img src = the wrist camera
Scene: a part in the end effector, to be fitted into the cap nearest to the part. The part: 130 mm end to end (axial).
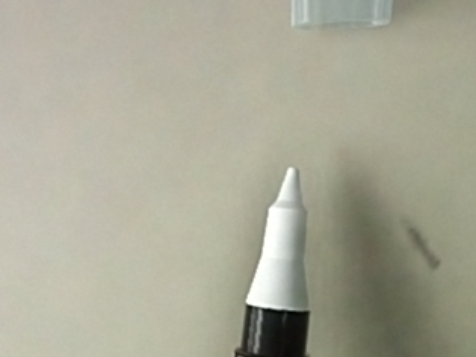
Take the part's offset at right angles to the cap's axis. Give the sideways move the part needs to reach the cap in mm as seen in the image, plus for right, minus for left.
+5.1 mm
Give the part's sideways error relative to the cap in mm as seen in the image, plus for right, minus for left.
-5.1 mm
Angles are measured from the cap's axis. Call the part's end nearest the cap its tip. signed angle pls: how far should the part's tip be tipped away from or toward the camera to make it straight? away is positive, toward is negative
-17.0°
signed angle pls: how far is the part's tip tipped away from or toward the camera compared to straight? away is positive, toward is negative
+17.0°
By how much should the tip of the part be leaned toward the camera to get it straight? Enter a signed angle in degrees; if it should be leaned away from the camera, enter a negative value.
17.0°
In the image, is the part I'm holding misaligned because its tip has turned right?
Yes
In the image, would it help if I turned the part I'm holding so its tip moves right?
No
